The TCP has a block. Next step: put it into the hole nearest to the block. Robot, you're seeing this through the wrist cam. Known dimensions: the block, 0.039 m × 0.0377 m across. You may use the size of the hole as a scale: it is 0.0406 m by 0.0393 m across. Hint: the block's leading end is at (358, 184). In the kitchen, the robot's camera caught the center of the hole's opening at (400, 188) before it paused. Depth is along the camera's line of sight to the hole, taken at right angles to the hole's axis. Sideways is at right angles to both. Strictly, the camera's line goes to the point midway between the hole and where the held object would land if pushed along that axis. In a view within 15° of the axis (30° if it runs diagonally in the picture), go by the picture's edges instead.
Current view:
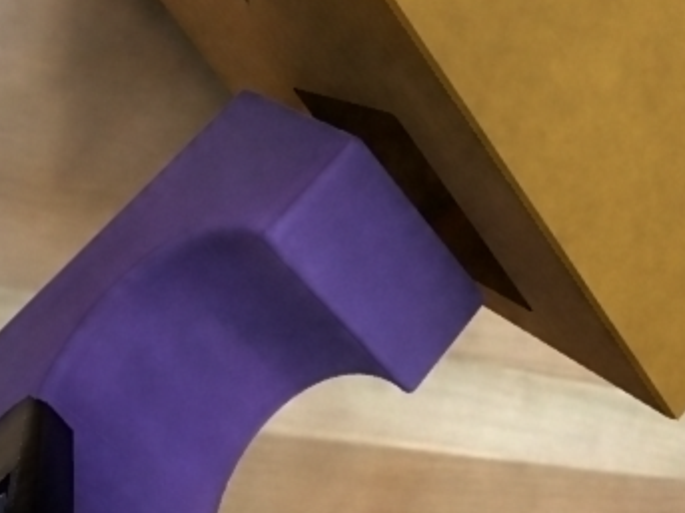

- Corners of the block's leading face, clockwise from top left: (244, 84), (361, 135), (492, 300), (357, 218)
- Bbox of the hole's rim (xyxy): [291, 87, 535, 314]
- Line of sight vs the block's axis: 79.2°
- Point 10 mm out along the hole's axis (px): (357, 229)
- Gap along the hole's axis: 5.0 mm
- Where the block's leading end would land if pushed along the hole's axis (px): (380, 164)
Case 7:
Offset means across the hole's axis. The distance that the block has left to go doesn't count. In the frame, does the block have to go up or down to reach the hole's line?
It has to go down in the frame.
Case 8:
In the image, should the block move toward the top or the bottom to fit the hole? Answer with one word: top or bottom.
bottom
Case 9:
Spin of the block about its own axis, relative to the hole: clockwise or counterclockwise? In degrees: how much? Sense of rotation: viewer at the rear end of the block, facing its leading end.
Clockwise, 8.4°
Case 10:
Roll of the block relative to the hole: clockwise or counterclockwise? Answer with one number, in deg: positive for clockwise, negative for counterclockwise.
8.4
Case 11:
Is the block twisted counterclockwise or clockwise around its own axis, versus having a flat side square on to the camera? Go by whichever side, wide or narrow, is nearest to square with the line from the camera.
Clockwise
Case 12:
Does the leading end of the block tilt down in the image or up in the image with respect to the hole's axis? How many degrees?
Up, 5.0°
